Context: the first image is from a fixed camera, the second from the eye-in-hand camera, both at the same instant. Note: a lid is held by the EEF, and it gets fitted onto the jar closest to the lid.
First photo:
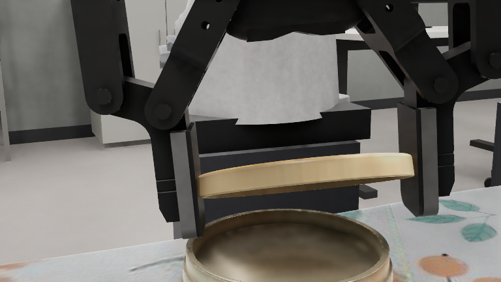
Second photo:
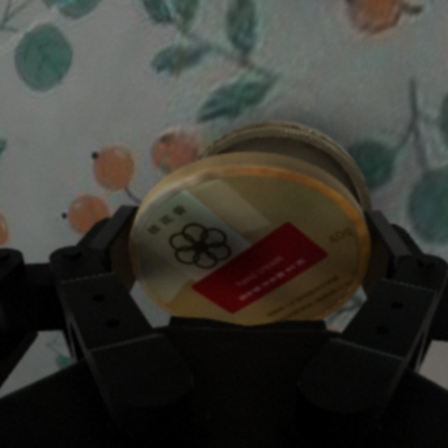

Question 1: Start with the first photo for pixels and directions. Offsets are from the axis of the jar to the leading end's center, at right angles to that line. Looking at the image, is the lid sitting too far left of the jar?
No

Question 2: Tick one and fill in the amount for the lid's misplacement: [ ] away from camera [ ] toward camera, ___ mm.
Away from camera, 1 mm

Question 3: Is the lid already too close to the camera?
No

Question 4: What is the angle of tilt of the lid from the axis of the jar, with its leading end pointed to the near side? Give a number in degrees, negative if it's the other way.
19

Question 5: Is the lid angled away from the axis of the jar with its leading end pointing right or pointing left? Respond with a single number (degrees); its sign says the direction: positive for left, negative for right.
-6

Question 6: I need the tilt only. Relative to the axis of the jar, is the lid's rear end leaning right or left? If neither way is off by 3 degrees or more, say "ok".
Left

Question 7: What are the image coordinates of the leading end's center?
[304, 187]

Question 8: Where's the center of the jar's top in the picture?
[286, 242]

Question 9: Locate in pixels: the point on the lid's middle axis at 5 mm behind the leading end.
[303, 173]

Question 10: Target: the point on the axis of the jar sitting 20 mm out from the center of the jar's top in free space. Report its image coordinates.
[286, 188]

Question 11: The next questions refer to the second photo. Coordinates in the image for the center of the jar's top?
[272, 228]

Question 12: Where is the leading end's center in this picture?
[249, 252]

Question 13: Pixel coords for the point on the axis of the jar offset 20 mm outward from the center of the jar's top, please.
[270, 251]

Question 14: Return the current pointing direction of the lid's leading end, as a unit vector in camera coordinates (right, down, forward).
[0.05, -0.46, 0.89]

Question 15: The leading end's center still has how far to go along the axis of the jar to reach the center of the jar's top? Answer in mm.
20 mm

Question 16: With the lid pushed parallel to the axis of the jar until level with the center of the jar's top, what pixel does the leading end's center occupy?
[254, 229]

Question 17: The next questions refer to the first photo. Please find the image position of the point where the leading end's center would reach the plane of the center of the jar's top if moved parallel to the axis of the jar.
[304, 240]

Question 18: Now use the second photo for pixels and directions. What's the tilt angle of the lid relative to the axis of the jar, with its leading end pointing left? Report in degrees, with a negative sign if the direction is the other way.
6

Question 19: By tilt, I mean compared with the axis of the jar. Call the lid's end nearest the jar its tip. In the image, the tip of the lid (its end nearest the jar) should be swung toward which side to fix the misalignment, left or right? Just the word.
right
